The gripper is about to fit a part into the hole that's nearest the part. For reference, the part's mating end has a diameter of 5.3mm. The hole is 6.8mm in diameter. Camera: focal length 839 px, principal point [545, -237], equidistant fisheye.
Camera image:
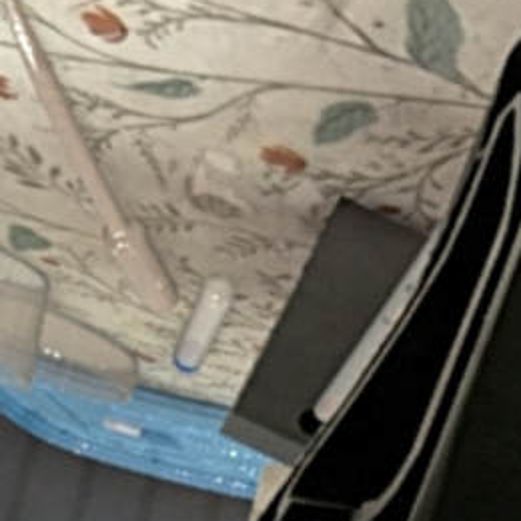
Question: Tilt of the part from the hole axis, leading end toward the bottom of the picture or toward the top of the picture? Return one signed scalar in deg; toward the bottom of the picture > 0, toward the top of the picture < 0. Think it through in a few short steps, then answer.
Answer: Leading end at [323, 414]
30 mm back along its center line: [359, 365]
If it were straight, that would be at [355, 386]
The difference has a component of 21.8 px toward the top of the picture
At about 4.47 px/mm, that's 21.8 / 4.47 = 4.9 mm
Its back end leans asin(4.9 / 30) = 9° that way, so its leading end points toward the bottom of the picture
Answer: 9

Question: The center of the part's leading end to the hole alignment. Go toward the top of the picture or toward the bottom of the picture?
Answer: down

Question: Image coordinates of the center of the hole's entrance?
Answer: [313, 422]

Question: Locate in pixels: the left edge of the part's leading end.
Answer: [313, 411]

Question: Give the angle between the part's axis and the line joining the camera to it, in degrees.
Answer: 26°

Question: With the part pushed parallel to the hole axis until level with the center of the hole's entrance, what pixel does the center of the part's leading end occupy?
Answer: [323, 414]

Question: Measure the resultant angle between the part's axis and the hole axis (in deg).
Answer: 9°
